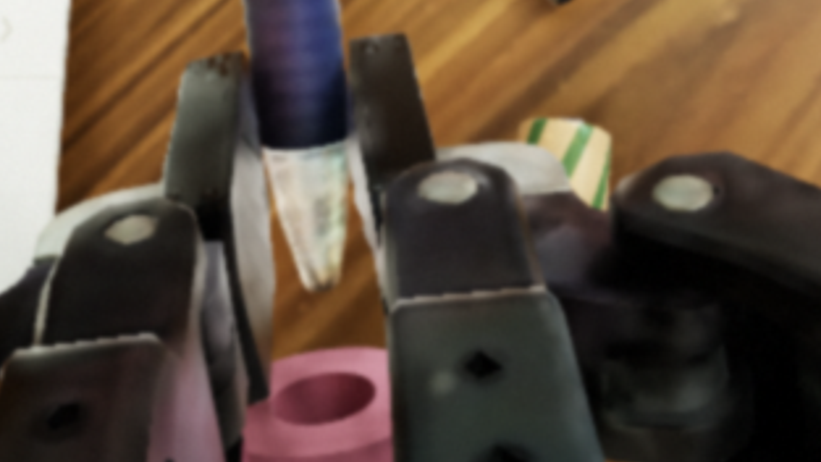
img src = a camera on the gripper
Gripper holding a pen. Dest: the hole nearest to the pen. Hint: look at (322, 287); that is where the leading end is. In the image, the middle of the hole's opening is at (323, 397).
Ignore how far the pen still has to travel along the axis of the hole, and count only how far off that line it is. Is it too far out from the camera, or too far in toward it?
Too far out from the camera, 4.9 mm.
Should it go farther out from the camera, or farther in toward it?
Farther in toward the camera, 4.9 mm.
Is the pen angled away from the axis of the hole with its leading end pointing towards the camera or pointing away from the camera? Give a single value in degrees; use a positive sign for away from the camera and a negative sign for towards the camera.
5
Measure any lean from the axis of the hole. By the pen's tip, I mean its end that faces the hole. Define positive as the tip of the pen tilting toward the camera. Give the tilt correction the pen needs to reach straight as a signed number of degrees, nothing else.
5
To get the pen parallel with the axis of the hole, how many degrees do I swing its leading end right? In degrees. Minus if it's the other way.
1
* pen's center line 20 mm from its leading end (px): (304, 125)
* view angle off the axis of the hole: 66°
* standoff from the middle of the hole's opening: 11.0 mm
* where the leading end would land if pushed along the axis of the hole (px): (334, 377)
